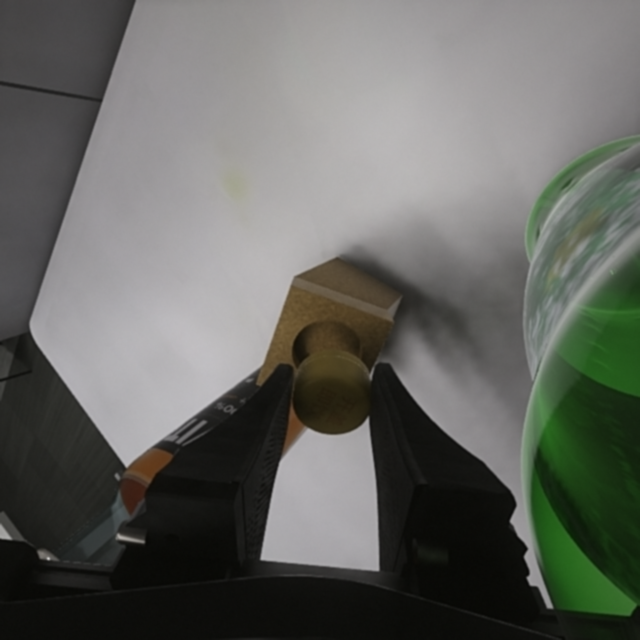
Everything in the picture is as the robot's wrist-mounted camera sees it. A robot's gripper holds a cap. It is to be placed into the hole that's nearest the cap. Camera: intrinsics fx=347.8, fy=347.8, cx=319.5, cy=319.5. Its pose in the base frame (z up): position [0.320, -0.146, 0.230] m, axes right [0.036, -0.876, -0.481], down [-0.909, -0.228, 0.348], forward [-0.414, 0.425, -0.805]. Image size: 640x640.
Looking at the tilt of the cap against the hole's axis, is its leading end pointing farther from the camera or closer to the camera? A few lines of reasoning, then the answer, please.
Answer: If it were straight, the cap would be seen about 29° from end-on
It's seen about 38° from end-on
Its tail end leans 38 - 29 = 9° farther from the camera, so its leading end points closer to the camera
=> Closer
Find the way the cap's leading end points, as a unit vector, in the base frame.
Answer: [0.07, 0.42, -0.90]
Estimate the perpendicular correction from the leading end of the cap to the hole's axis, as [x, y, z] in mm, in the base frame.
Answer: [0.0, 2.0, 1.1]
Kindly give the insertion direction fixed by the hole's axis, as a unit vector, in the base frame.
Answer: [-0.10, 0.47, -0.88]
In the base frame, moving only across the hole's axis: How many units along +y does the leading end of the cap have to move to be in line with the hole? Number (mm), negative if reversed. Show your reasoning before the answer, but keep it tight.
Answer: Move right ≈ -2.2 mm, along [0.08, -0.88, -0.47]
Move farther from the camera ≈ -0.2 mm, along [-0.99, -0.12, 0.05]
y: -2.2 × -0.88 + -0.2 × -0.12 = 2.0 mm
=> 2.0
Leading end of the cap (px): (332, 380)
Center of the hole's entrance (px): (326, 353)
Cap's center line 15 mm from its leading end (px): (331, 405)
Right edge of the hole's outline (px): (362, 351)
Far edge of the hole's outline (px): (328, 384)
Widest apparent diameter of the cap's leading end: 75 px
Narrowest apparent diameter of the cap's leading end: 59 px
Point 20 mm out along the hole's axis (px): (327, 371)
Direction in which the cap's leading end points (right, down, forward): [0.07, -0.47, 0.88]
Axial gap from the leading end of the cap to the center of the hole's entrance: 27.8 mm
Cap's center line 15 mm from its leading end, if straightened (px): (333, 400)
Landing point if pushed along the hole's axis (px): (331, 353)
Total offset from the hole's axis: 2.2 mm
